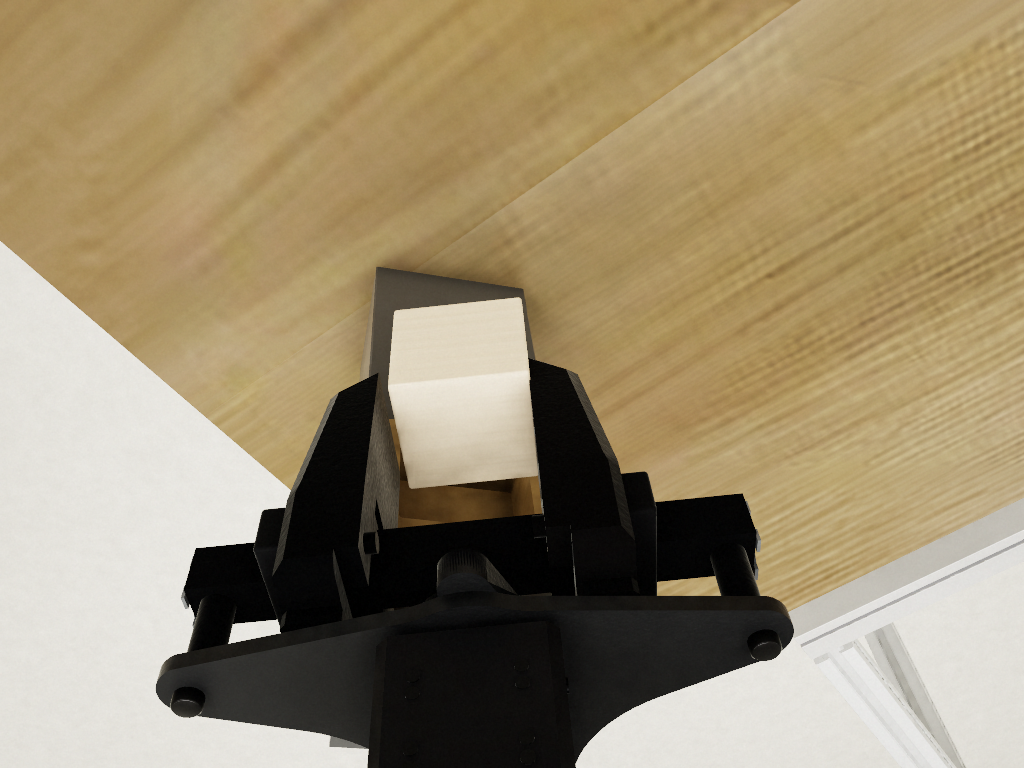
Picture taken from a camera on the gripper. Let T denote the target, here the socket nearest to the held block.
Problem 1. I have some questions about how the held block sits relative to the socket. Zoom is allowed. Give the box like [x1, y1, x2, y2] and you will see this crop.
[270, 250, 710, 690]
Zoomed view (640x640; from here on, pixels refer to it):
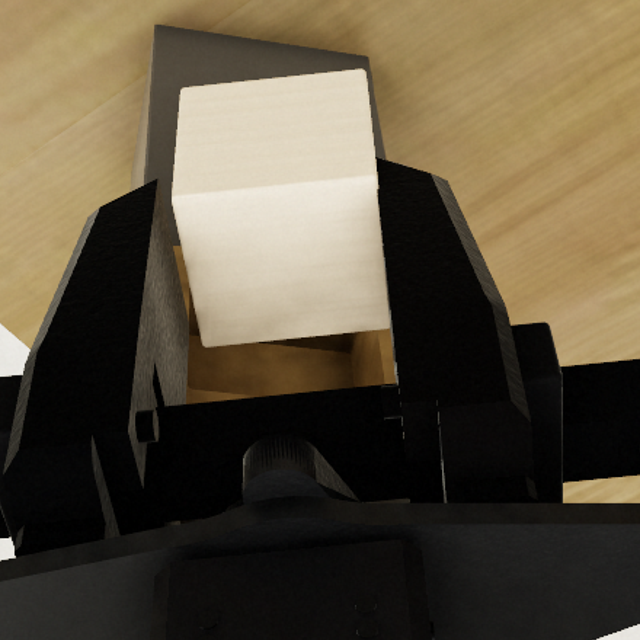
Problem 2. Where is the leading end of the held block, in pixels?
(295, 278)
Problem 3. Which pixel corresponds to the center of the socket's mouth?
(285, 332)
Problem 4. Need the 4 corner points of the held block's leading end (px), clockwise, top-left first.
(208, 230), (380, 212), (393, 330), (202, 350)
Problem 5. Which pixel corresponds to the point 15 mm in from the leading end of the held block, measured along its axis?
(284, 201)
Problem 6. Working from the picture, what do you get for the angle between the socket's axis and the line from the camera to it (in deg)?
50
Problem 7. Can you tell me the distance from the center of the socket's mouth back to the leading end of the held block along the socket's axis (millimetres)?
18
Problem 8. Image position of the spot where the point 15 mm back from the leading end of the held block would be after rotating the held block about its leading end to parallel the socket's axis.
(315, 199)
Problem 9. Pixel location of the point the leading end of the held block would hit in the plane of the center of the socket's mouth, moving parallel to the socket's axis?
(274, 365)
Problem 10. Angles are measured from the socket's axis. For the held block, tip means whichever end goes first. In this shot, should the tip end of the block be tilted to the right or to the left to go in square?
It should be tilted to the left.
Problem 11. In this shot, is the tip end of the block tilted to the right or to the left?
It's tilted to the right.
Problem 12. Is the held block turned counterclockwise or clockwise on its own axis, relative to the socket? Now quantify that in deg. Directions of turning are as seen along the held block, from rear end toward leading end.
2 degrees clockwise
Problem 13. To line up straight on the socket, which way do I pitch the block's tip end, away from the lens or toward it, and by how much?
Toward the lens, 5°
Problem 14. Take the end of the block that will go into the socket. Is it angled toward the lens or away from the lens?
Away from the lens
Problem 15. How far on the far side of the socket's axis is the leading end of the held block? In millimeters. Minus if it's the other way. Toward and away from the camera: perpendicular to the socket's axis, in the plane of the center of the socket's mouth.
-9
